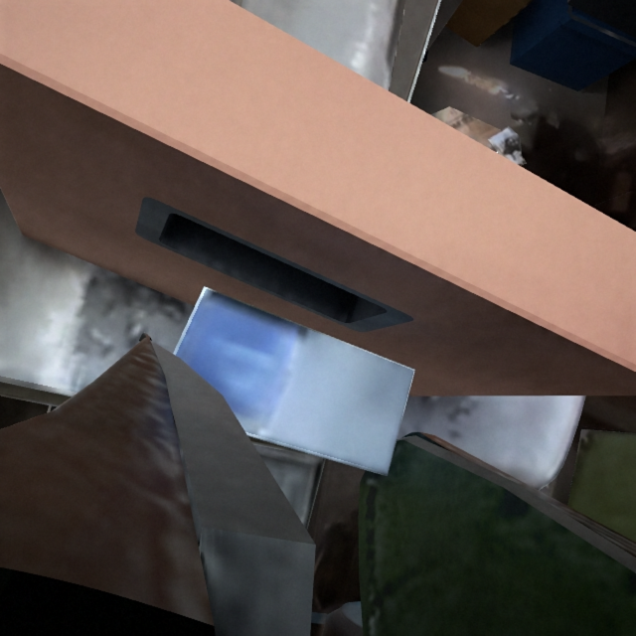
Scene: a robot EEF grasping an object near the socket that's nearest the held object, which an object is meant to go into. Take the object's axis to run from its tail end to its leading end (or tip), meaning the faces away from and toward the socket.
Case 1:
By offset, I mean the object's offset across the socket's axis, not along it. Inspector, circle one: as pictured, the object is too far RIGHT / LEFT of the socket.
Right
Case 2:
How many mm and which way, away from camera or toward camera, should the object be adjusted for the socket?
2 mm away from the camera.
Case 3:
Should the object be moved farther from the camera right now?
Yes
